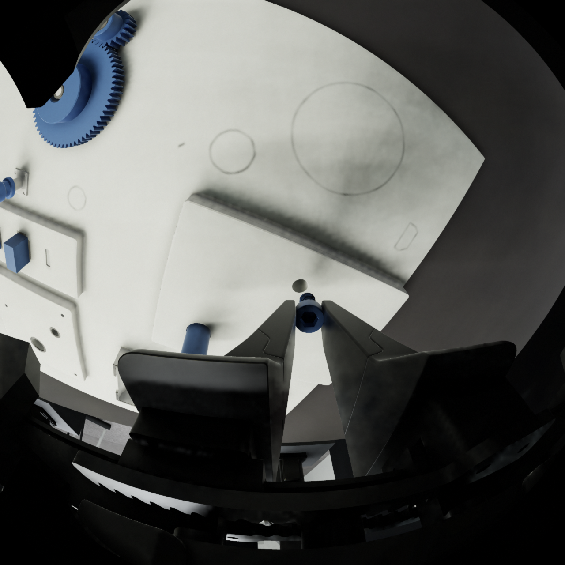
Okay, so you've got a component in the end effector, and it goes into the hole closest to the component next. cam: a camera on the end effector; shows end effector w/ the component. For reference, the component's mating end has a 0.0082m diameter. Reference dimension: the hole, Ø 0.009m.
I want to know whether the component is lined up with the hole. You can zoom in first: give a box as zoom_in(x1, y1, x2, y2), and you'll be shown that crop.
zoom_in(260, 240, 360, 340)
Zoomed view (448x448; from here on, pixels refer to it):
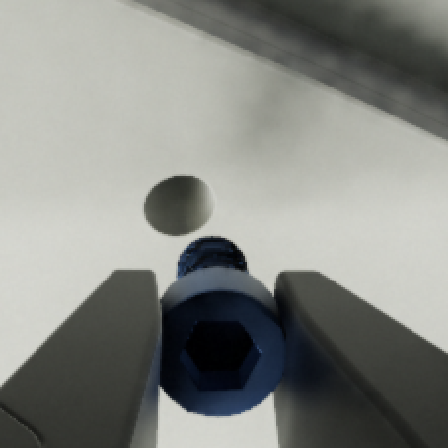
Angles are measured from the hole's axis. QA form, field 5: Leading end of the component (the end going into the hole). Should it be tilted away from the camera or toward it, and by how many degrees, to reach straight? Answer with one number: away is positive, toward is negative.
-22°
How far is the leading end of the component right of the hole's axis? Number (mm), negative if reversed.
2
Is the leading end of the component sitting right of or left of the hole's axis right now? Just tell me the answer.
right
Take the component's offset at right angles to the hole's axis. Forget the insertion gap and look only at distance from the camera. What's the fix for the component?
Move it away from the camera.
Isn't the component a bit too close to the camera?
Yes
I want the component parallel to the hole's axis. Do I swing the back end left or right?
right
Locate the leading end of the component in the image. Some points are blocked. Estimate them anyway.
x=211, y=268
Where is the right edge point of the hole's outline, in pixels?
x=214, y=197
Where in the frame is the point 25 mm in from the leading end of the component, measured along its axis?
x=218, y=343
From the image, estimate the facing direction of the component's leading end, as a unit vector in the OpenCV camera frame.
[0.07, -0.22, 0.97]
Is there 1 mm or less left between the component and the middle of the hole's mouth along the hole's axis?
no
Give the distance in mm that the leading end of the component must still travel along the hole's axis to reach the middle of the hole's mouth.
15 mm
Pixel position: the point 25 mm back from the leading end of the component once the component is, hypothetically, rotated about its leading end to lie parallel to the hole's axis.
x=252, y=420
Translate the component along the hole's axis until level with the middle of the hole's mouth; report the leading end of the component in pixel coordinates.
x=192, y=198
